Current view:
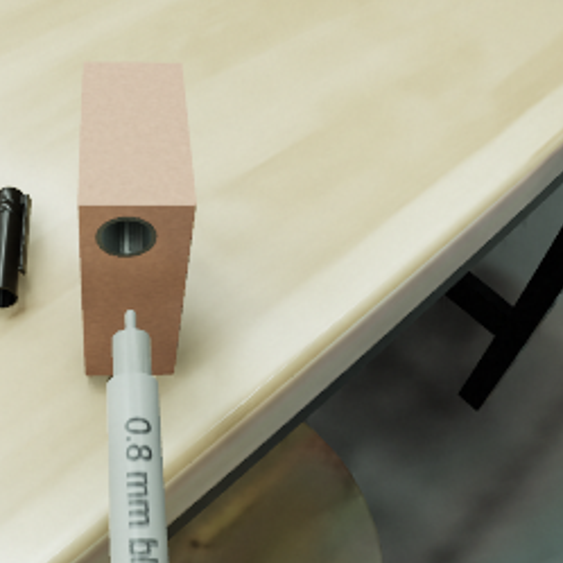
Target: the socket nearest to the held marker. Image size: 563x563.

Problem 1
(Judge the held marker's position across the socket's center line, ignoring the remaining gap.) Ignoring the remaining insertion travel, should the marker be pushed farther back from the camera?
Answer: No.
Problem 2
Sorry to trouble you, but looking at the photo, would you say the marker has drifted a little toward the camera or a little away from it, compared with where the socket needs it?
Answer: away
